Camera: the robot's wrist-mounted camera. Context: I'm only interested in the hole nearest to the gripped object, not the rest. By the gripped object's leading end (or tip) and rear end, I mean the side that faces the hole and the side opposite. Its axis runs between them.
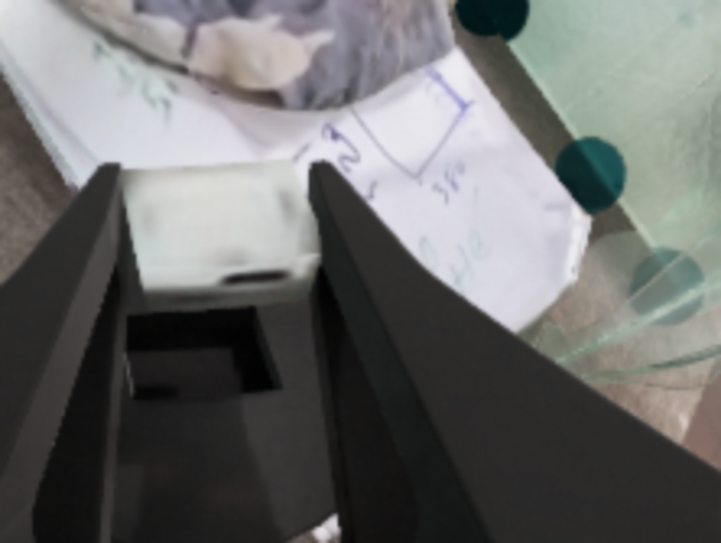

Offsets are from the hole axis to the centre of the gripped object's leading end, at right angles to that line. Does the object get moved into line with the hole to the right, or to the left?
left
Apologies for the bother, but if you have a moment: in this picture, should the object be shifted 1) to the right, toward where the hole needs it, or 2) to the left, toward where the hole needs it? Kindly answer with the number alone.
2
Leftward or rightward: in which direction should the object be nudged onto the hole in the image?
Leftward
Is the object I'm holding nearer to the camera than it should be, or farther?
It's farther than it should be.
